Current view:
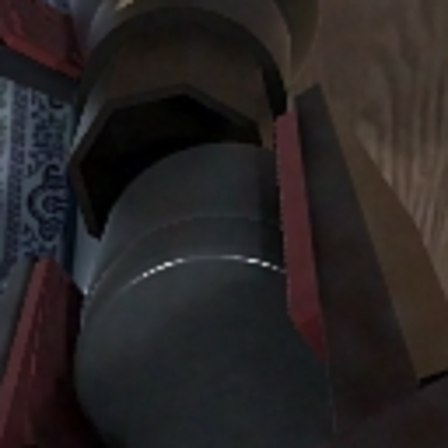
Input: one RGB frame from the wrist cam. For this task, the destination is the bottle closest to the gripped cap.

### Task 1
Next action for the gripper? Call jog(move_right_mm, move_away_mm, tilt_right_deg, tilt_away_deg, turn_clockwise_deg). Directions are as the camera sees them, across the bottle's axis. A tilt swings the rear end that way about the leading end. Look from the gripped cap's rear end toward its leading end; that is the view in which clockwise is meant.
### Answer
jog(-8.0, -7.5, 1, 2, 0)
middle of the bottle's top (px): [171, 180]
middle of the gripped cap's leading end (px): [229, 262]
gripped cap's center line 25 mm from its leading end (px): [221, 372]
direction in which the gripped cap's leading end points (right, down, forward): [0.01, -0.33, 0.94]
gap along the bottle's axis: 5.8 mm
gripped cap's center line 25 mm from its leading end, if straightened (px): [224, 380]
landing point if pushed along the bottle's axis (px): [230, 240]
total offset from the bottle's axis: 11.0 mm
